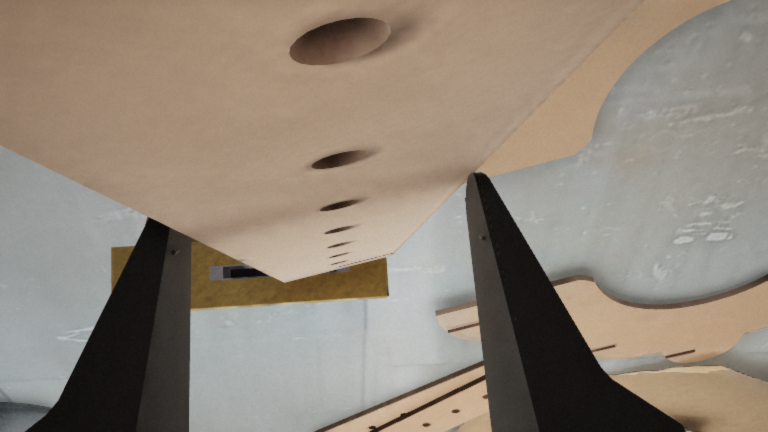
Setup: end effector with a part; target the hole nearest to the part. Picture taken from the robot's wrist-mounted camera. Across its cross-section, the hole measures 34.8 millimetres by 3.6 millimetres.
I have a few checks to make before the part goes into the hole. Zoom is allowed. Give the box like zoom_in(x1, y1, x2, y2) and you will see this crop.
zoom_in(100, 12, 520, 432)
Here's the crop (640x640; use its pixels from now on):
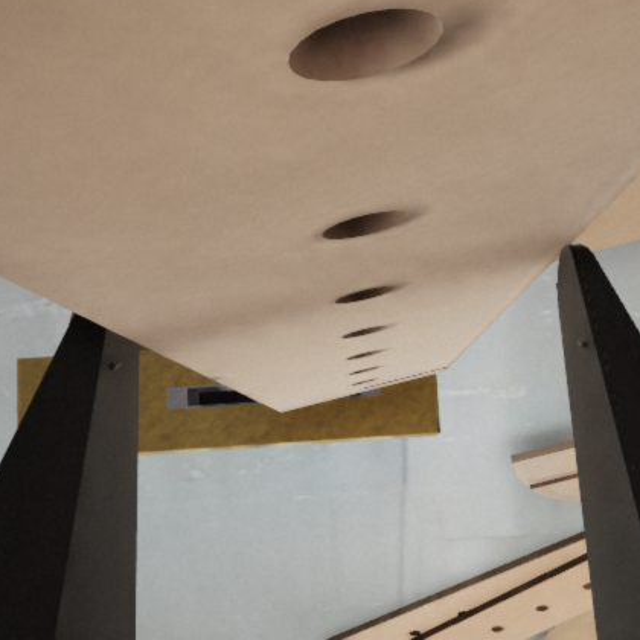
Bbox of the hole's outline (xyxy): [187, 377, 360, 406]
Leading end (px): (361, 384)
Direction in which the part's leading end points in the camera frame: [-0.07, 0.14, 0.99]
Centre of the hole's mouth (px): (274, 391)

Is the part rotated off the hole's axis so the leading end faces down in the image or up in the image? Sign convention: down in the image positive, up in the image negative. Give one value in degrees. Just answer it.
0

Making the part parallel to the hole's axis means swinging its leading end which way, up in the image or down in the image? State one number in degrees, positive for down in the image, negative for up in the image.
0

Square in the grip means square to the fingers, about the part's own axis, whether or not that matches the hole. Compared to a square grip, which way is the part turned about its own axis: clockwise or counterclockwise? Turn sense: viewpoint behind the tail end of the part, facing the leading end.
Counterclockwise
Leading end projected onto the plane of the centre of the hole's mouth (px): (362, 384)
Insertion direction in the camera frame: [-0.04, 0.15, 0.99]

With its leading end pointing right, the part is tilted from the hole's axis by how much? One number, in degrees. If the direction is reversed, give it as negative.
-1

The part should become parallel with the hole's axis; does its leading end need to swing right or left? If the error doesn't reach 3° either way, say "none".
none

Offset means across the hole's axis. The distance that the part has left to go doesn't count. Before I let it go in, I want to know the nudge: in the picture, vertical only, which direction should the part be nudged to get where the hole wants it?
Down
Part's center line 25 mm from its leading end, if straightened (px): (358, 373)

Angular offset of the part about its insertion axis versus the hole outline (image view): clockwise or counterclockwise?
counterclockwise

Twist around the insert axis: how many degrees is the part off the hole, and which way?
11°, counterclockwise
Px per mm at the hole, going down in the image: 4.9
